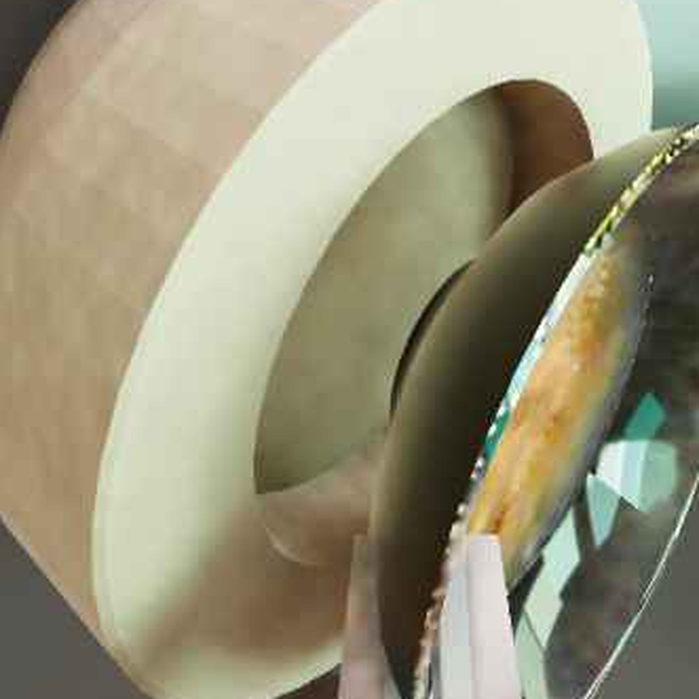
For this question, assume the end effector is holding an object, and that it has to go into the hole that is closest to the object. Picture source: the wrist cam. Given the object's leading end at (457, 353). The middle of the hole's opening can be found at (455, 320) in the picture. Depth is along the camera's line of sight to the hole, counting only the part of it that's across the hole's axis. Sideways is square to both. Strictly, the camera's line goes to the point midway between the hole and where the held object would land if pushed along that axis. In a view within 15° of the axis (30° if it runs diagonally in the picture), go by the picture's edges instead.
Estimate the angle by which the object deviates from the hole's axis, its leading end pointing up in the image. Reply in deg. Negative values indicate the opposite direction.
-3
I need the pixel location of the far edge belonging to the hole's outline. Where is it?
(535, 374)
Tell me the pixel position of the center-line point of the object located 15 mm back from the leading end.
(549, 404)
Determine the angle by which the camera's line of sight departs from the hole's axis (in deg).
63
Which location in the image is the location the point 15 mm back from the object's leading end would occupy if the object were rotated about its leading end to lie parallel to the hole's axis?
(546, 410)
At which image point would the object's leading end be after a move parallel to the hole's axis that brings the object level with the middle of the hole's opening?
(444, 344)
